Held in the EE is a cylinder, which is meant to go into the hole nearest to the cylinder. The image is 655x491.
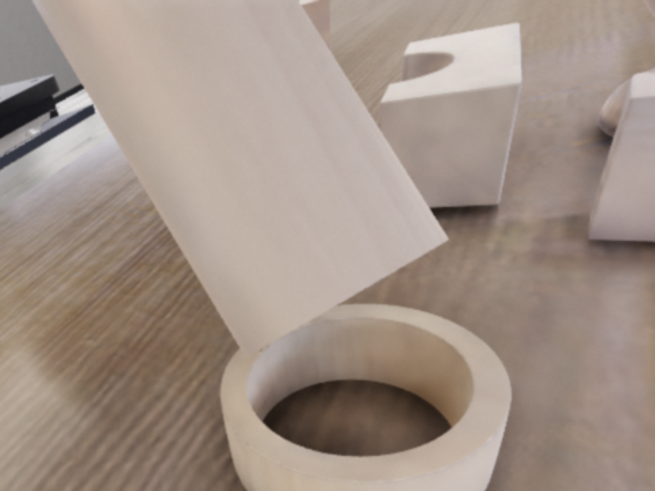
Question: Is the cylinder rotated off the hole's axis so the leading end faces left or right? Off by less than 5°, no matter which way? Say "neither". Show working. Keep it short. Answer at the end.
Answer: Leading end at [339, 303]
30 mm back along its center line: [232, 129]
If it were straight, that would be at [336, 67]
The difference has a component of 119.9 px left
At about 8.26 px/mm, that's 119.9 / 8.26 = 14.5 mm
Its rear end leans asin(14.5 / 30) = 29° that way, so its leading end points right
Final answer: right
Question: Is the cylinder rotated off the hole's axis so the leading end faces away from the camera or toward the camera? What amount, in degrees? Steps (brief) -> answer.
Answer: If it were straight, the cylinder would be seen about 57° from end-on
It's seen about 90° from end-on
Its rear end leans 90 - 57 = 33° away from the camera, so its leading end points toward the camera
Final answer: toward, 33°
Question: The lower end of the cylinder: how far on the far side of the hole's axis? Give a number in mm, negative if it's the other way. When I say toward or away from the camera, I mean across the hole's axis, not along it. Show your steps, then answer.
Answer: Leading end at [339, 303], hole at [351, 376]
Gap along the axis ≈ 13.4 mm
Pushed straight in, it lands at [339, 374]
Its miss has a component of 2.8 px away from the camera
Scale that way ≈ 4.09 px/mm
Offset = 2.8 / 4.09 = 0.7 mm
Final answer: 0.7
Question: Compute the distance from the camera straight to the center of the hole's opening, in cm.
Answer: 8.8 cm
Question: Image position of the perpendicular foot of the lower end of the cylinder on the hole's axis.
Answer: [352, 305]
